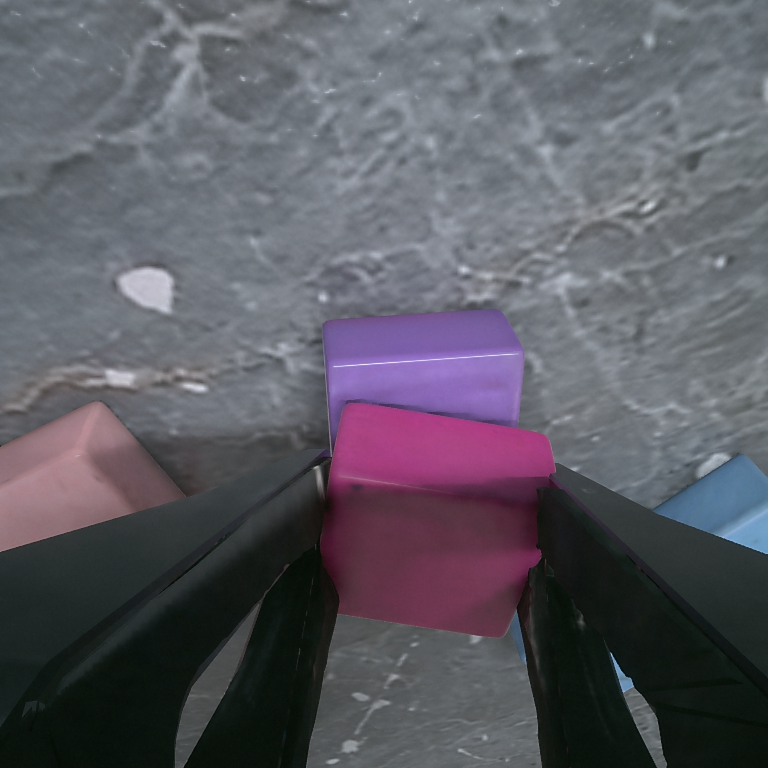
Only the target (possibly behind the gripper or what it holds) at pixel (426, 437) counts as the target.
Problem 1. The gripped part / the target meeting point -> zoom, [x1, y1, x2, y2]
[250, 250, 580, 580]
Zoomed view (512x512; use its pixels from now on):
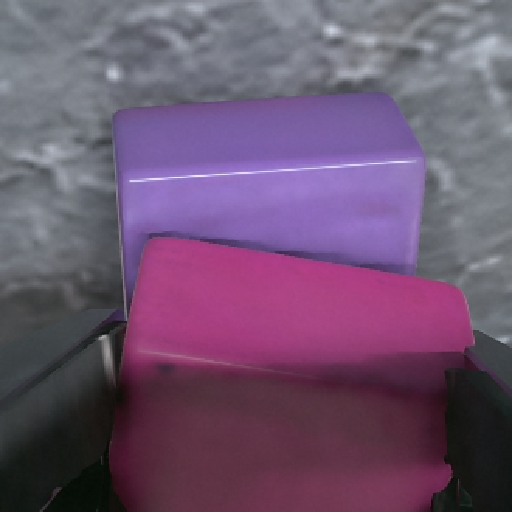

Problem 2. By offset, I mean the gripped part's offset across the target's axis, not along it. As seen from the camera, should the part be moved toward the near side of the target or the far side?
near

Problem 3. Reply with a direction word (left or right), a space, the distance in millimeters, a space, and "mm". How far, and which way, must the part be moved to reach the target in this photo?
right 1.8 mm

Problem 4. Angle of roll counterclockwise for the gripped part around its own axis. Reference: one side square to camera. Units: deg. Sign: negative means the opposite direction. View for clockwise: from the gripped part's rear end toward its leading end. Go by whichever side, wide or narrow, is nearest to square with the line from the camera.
-9

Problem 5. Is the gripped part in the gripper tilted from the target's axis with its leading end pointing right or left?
right

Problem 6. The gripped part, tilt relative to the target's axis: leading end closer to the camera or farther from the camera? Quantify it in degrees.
closer, 3°

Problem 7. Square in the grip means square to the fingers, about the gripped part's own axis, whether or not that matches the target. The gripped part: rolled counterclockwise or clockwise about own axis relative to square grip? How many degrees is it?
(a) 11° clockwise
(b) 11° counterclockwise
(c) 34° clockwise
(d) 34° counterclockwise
a

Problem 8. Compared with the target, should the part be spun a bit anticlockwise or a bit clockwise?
anticlockwise

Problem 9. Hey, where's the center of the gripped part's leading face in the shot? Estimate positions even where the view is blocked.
[277, 368]

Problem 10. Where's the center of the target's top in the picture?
[273, 291]

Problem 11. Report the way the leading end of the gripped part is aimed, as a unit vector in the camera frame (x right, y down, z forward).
[0.08, -0.60, 0.80]

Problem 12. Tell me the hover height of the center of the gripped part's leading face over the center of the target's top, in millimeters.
4.8 mm

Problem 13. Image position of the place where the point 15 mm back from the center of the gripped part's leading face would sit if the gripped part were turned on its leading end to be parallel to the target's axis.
[306, 477]

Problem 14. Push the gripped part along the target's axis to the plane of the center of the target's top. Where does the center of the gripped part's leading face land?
[269, 338]
